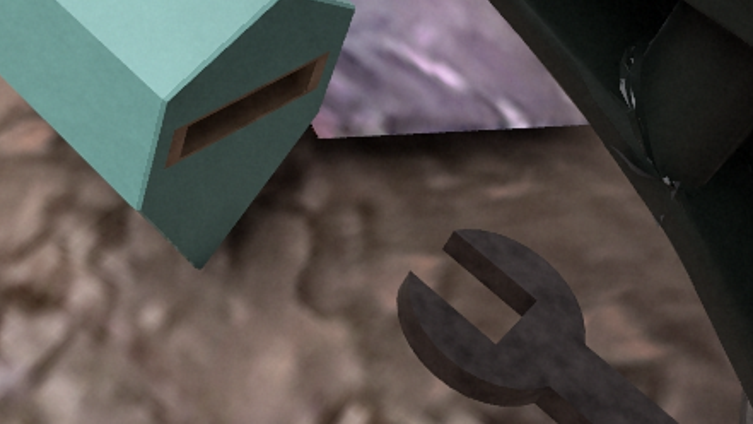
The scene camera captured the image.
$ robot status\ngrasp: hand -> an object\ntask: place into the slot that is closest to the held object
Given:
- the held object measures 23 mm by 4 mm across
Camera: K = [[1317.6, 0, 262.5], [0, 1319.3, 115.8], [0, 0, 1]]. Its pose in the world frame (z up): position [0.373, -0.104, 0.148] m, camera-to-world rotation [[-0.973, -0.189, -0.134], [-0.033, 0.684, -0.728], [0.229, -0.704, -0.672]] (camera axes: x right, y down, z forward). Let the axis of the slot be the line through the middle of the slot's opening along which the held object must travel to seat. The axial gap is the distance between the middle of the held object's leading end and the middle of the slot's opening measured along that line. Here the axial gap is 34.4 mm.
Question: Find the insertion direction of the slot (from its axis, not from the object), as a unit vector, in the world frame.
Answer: [0.72, -0.69, 0.00]
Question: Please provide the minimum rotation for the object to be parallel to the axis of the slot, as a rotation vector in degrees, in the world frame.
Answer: [3, 3, -6]
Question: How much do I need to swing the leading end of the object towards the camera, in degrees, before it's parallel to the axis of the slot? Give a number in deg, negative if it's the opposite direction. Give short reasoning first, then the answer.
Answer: Leading end at [426, 259]
20 mm back along its center line: [554, 368]
If it were straight, that would be at [550, 370]
The difference has a component of 2.8 px farther from the camera
At about 1.18 px/mm, that's 2.8 / 1.18 = 2.4 mm
Its rear end leans asin(2.4 / 20) = 7° that way, so its leading end points closer to the camera
Answer: -7
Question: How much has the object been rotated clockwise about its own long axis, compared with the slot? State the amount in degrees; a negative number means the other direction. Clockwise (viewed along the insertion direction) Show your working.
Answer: Across its leading end, its midline runs from [393, 289] to [457, 231]
Matched to the slot, that would run from [393, 289] to [457, 230]
So it's rolled about 1° clockwise
Answer: 1
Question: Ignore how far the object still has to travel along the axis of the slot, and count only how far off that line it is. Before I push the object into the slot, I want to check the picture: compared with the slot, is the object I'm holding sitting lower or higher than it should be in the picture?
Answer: higher
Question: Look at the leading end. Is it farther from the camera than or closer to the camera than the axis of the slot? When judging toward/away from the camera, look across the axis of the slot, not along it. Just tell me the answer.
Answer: Closer
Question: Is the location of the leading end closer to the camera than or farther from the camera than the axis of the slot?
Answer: Closer
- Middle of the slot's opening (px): [250, 107]
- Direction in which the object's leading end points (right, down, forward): [-0.73, -0.62, 0.29]
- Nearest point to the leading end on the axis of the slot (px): [431, 270]
